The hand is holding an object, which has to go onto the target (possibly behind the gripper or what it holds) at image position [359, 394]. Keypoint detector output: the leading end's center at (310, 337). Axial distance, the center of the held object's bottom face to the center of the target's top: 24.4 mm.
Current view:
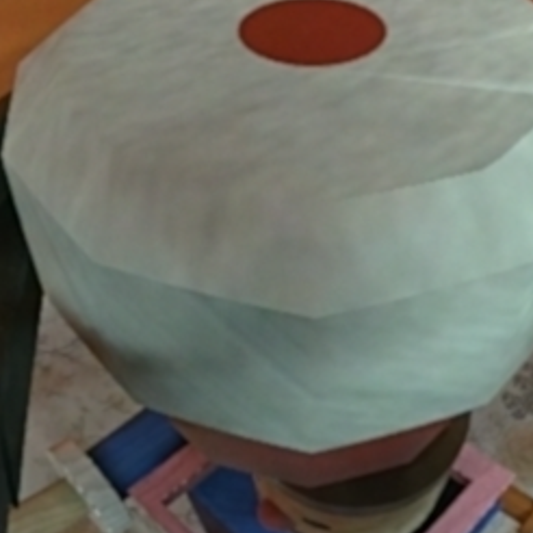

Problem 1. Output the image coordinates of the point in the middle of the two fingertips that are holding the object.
(310, 119)

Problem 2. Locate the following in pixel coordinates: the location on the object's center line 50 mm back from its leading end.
(311, 97)

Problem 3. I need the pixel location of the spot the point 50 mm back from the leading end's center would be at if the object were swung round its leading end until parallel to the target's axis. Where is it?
(310, 125)

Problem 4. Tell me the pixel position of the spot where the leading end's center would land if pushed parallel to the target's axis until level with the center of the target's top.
(309, 397)

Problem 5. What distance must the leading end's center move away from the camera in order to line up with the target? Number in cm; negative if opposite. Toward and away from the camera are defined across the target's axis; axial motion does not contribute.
0.1

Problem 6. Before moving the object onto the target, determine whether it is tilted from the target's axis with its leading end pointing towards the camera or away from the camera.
Towards

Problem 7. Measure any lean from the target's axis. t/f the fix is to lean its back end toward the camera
true
